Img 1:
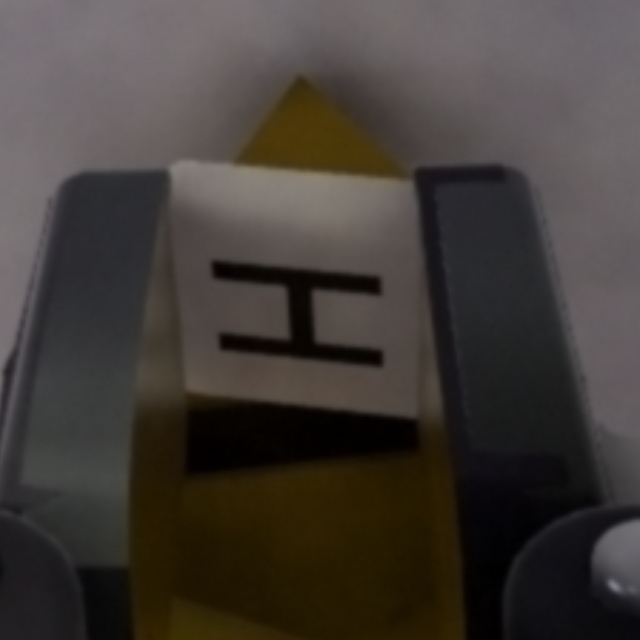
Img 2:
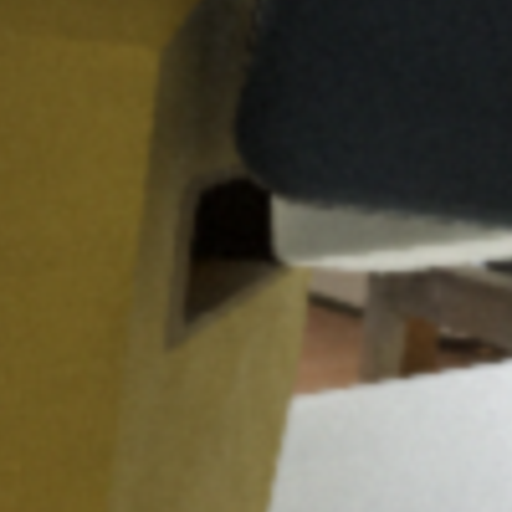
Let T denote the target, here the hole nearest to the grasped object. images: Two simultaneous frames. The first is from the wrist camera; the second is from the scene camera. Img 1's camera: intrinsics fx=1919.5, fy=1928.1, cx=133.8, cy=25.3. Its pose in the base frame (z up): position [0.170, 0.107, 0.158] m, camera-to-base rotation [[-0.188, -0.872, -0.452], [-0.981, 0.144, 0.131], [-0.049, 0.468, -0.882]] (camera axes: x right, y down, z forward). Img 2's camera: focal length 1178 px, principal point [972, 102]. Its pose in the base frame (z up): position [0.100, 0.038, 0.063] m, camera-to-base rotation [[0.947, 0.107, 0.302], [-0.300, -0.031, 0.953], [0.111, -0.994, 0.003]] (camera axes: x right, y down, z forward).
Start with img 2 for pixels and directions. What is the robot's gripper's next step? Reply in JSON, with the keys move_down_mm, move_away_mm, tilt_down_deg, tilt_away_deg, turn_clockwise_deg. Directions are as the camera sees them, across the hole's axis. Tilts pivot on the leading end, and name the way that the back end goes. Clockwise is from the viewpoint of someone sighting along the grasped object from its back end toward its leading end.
{"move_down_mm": 0.4, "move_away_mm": 0.2, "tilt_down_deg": 11, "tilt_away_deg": 8, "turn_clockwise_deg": -11}
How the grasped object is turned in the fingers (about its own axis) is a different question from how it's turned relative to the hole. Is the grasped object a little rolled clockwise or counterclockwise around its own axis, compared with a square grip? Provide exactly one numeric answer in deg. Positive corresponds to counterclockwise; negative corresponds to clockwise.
-10
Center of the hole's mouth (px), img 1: [318, 427]
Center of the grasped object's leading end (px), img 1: [312, 385]
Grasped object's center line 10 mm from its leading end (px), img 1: [307, 287]
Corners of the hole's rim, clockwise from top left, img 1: [174, 413], [462, 378], [472, 442], [170, 477]
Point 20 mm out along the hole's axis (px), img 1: [274, 190]
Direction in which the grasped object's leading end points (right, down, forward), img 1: [0.09, 0.77, 0.64]
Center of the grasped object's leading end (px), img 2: [326, 229]
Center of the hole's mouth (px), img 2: [249, 231]
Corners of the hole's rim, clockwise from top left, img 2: [197, 190], [299, 159], [288, 262], [181, 329]
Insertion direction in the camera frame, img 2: [-0.95, -0.11, -0.30]
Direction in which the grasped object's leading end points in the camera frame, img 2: [-0.98, 0.10, -0.20]
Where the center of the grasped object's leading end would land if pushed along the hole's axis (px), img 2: [249, 224]
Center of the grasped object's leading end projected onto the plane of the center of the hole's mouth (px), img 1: [321, 431]
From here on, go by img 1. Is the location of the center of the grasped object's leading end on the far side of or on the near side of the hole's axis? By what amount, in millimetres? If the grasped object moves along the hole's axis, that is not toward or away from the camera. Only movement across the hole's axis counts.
Near side, 0.4 mm
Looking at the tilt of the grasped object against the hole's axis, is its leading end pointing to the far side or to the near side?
Far side
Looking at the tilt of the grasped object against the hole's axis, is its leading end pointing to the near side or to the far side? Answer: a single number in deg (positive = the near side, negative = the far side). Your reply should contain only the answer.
-13
